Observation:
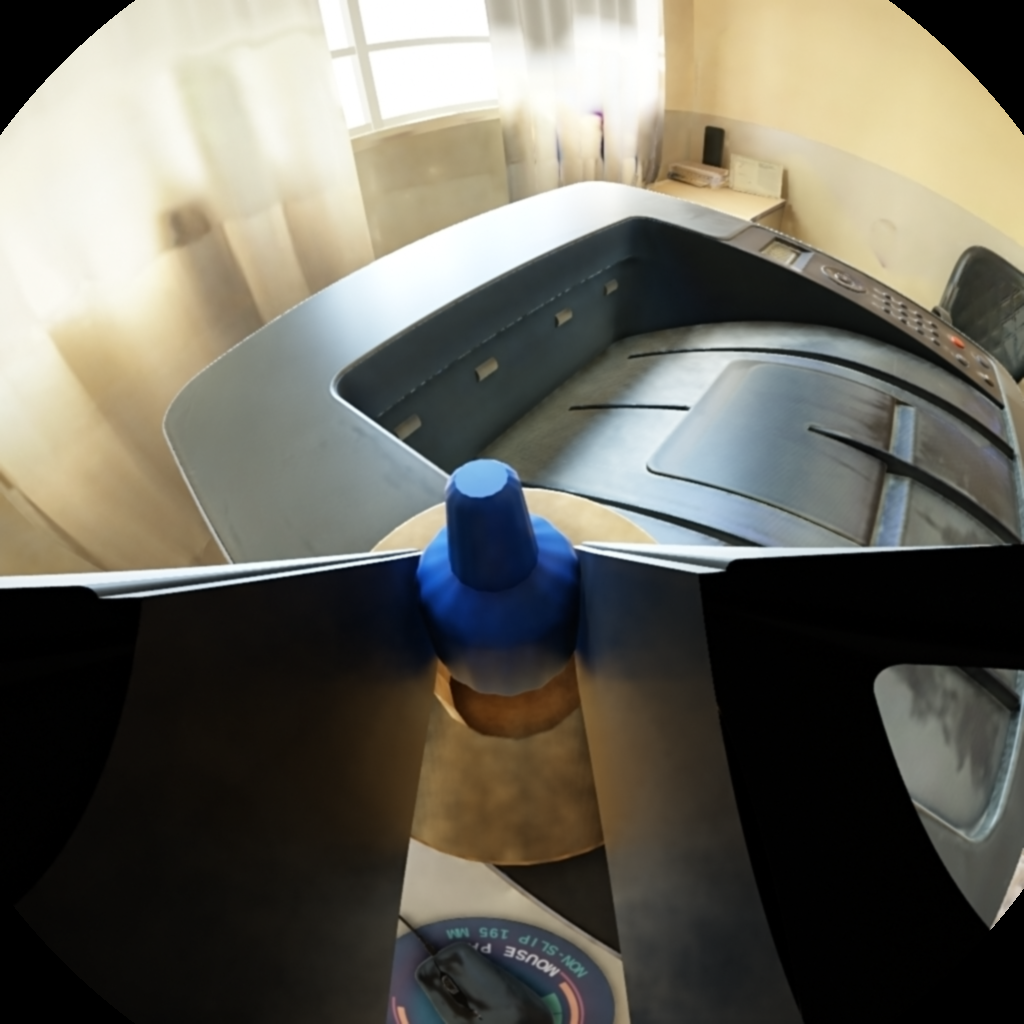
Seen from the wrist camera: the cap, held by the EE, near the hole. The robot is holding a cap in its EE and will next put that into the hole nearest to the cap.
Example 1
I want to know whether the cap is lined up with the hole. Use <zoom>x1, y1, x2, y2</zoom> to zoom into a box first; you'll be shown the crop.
<zoom>330, 380, 780, 830</zoom>
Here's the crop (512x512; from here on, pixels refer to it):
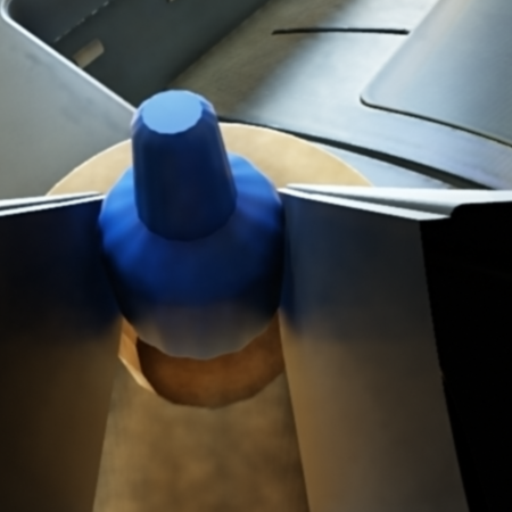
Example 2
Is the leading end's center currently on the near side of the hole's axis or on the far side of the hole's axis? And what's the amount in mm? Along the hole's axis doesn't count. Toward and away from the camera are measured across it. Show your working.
Leading end at (199, 278), hole at (205, 312)
Gap along the axis ≈ 6.5 mm
Pushed straight in, it lands at (203, 295)
Its miss has a component of 16.6 px to the far side
Scale that way ≈ 7.3 px/mm
Offset = 16.6 / 7.3 = 2.3 mm
Answer: 2.3 mm to the far side
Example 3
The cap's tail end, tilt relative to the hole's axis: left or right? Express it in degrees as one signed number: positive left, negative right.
-2
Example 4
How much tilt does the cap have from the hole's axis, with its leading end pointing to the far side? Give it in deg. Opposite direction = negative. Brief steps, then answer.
Leading end at (199, 278)
20 mm back along its center line: (182, 176)
If it were straight, that would be at (179, 196)
The difference has a component of 19.3 px to the far side
At about 10.2 px/mm, that's 19.3 / 10.2 = 1.9 mm
Its tail end leans asin(1.9 / 20) = 5° that way, so its leading end points to the near side
Answer: -5
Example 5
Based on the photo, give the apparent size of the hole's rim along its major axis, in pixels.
192
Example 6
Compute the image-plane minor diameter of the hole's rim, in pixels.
179
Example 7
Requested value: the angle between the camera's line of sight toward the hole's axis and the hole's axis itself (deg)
17
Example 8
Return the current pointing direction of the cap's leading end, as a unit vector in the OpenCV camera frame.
[0.06, 0.65, 0.76]
